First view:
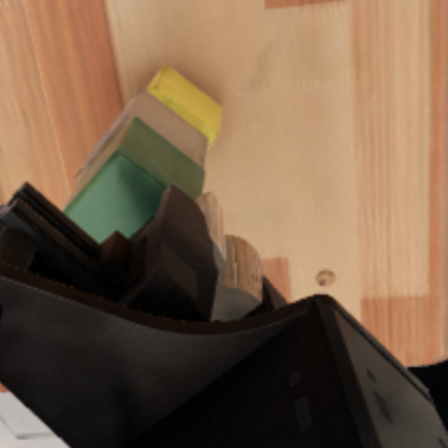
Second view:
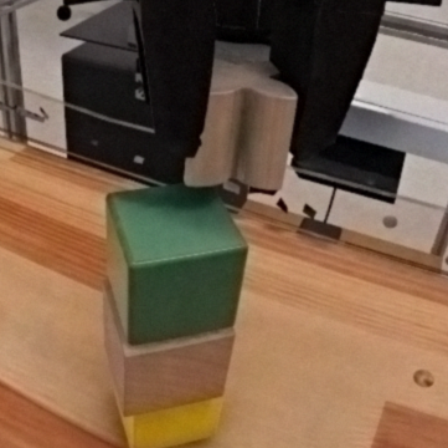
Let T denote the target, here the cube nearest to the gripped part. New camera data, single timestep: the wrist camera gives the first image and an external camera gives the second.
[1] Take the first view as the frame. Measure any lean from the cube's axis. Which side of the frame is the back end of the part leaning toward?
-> Right
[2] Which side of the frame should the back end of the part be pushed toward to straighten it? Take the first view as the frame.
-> Left
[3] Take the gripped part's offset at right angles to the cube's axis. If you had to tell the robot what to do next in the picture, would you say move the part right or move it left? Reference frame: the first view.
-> I'd say move it left.
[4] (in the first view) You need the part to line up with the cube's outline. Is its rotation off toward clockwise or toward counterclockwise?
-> It's off toward clockwise.
